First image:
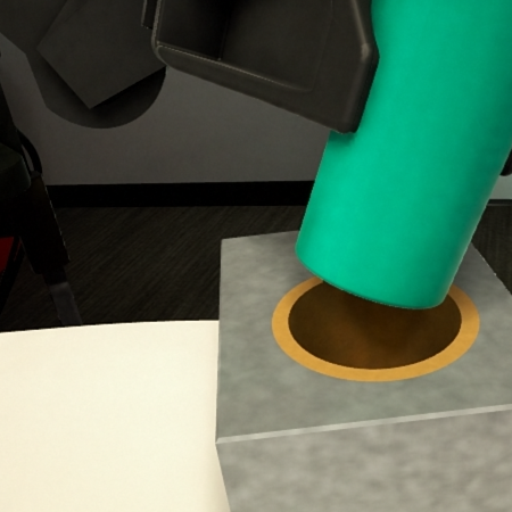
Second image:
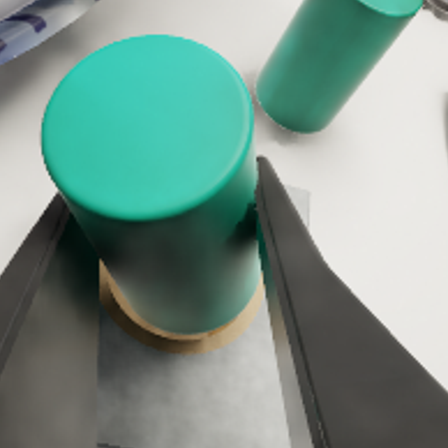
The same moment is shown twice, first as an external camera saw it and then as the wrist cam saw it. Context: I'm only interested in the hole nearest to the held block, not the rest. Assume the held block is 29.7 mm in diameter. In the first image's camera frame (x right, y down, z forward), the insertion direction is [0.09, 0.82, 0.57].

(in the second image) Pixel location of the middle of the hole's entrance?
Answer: (180, 268)
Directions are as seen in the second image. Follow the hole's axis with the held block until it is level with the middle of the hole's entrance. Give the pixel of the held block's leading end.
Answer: (180, 280)
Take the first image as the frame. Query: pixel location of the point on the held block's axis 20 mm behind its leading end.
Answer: (407, 170)
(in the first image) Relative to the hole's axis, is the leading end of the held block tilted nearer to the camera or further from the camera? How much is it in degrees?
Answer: 11.7° nearer
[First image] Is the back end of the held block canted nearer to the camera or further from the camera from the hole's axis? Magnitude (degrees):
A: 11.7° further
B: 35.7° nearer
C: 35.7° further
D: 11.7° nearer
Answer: A
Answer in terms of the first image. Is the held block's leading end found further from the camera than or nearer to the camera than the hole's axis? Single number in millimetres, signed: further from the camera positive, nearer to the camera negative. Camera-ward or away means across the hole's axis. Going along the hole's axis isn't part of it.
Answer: 2.7
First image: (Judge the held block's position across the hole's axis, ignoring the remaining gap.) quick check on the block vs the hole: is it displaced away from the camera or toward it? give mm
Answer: away from the camera, 2.7 mm
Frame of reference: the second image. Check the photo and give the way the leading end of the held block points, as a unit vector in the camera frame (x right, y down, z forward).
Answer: [0.08, 0.43, 0.90]
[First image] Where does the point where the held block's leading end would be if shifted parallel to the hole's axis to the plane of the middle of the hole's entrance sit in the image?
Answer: (368, 307)
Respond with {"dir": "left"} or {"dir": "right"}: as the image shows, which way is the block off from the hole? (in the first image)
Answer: {"dir": "left"}
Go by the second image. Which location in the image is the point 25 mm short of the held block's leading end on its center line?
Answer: (174, 219)
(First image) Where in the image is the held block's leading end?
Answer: (368, 273)
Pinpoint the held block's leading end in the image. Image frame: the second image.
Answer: (190, 266)
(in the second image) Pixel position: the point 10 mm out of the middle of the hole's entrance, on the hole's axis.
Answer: (193, 249)
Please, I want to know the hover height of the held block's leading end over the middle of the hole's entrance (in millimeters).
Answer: 7.7
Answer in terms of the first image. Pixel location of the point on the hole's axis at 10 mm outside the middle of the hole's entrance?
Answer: (372, 269)
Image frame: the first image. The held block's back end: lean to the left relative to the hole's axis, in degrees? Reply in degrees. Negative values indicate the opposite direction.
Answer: -19.9
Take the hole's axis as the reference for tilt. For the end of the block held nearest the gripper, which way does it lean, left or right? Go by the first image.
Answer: right
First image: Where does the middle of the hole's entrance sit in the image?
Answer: (372, 315)
